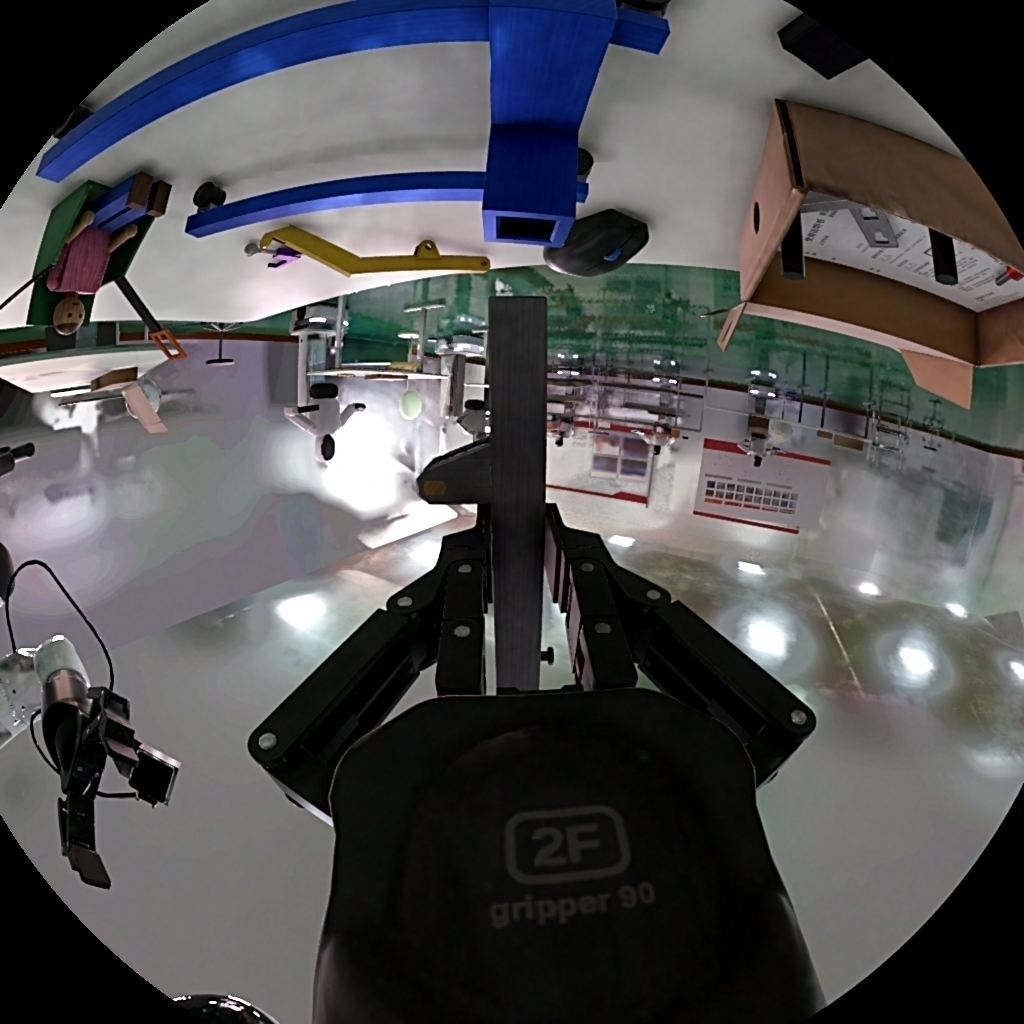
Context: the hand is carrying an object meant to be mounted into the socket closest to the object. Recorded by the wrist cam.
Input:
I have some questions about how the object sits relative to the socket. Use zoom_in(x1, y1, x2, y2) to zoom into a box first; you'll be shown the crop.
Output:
zoom_in(330, 150, 730, 550)
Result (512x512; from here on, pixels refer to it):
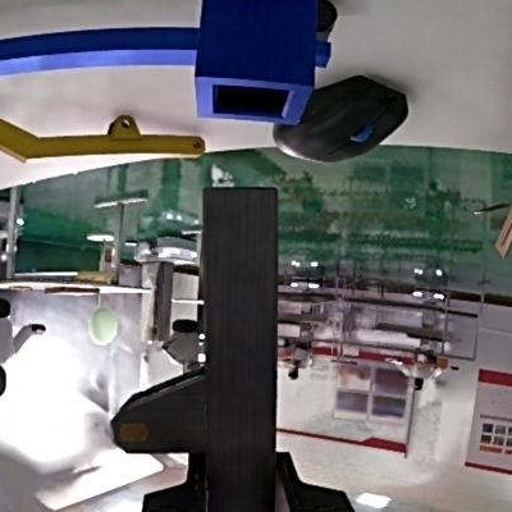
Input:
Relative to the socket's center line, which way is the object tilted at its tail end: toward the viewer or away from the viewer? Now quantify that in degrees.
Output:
Away, 3°
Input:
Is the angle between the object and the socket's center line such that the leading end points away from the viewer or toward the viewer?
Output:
Toward
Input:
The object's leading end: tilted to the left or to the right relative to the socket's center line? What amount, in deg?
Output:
Left, 4°
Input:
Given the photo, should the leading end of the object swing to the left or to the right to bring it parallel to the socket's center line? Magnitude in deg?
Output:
Right, 4°
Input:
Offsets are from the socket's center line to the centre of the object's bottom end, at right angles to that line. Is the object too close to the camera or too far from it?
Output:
Too close
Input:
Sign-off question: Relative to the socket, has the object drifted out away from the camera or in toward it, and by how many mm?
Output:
In toward the camera, 1.9 mm
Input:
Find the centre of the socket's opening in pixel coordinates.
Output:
(250, 102)
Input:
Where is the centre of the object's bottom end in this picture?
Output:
(238, 192)
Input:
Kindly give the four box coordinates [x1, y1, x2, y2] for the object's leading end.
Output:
[202, 186, 278, 199]
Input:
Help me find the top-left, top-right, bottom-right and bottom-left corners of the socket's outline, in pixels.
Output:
(214, 85), (292, 91), (282, 118), (214, 112)
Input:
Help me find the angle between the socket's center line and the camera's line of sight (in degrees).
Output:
66°
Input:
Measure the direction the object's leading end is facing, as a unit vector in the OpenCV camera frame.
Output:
[0.00, -0.95, -0.33]
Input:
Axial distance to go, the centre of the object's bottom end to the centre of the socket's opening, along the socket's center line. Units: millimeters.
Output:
30.0 mm
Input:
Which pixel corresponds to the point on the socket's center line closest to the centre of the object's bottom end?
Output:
(244, 194)
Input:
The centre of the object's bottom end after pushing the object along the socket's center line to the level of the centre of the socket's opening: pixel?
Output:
(245, 99)
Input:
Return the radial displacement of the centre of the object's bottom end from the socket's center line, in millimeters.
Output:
2.6 mm
